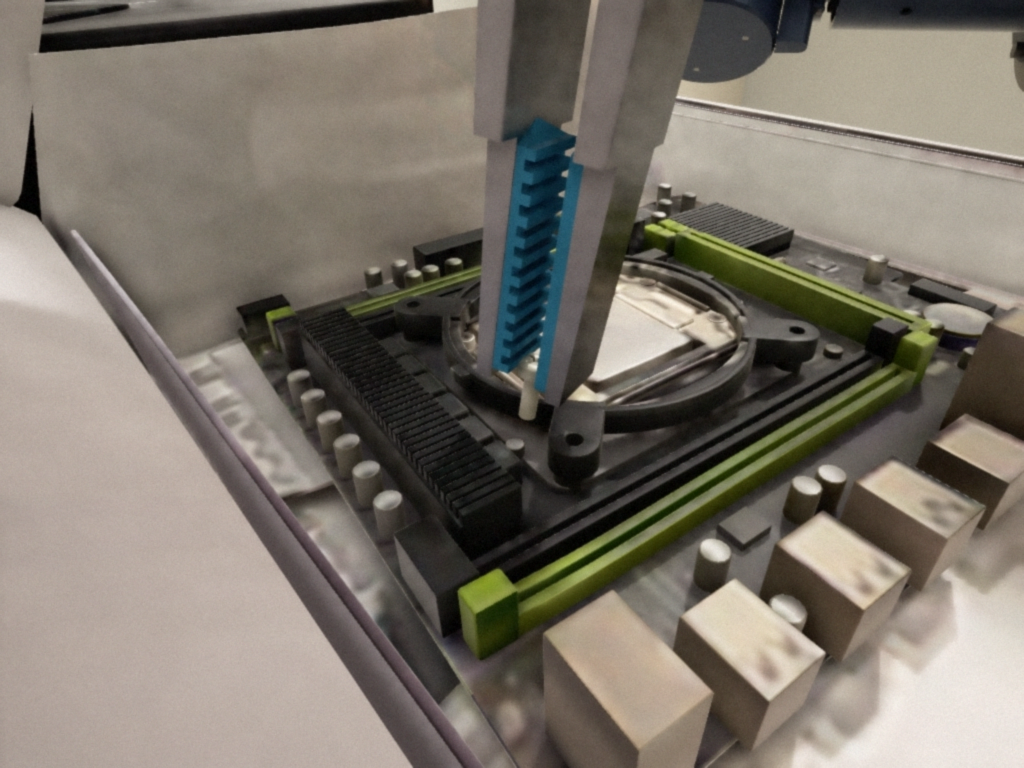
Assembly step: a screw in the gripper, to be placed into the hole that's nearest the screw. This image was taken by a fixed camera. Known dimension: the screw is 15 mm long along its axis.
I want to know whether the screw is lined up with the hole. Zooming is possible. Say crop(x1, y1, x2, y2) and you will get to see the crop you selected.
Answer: crop(410, 300, 590, 480)
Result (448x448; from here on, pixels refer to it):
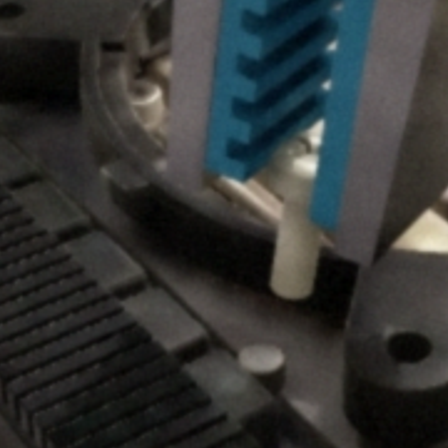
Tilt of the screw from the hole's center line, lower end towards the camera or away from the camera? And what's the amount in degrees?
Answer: 2.1° towards
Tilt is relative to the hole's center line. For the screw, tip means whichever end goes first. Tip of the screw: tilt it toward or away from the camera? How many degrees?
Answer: Away, 2.1°
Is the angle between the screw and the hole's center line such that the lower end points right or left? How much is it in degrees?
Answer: 8.6° left
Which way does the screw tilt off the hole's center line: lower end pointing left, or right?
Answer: left
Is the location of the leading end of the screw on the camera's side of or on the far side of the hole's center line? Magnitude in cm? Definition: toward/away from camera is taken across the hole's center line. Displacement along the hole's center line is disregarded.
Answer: 0.6 cm to the far side
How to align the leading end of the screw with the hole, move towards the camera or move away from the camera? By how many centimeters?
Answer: 0.6 cm towards
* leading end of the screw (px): (290, 289)
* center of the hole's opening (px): (408, 346)
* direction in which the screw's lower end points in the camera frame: [-0.12, 0.83, 0.55]
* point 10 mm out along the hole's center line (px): (411, 257)
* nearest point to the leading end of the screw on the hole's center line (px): (409, 329)
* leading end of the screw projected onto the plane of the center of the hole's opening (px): (291, 305)
